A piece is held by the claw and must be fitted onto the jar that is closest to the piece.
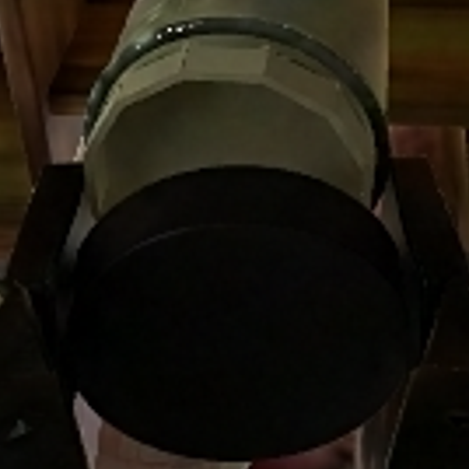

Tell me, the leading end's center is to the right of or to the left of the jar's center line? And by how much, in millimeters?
4.4 mm right
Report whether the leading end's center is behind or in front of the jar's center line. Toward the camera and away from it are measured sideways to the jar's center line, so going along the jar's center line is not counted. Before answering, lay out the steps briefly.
Leading end at (237, 294), jar at (226, 193)
Gap along the axis ≈ 7.8 mm
Pushed straight on, it lands at (243, 259)
Its miss has a component of 61.7 px away from the viewer
Scale that way ≈ 4.93 px/mm
Offset = 61.7 / 4.93 = 12.5 mm
Final answer: Behind
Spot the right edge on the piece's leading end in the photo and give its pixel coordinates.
(400, 309)
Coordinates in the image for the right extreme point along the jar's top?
(372, 221)
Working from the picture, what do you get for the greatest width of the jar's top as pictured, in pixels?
289
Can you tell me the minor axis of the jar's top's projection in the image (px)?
222
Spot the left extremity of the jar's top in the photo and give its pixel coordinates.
(81, 165)
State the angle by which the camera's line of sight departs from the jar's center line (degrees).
40
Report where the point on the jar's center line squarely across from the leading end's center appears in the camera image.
(219, 227)
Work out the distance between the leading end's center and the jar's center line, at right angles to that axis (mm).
13.3
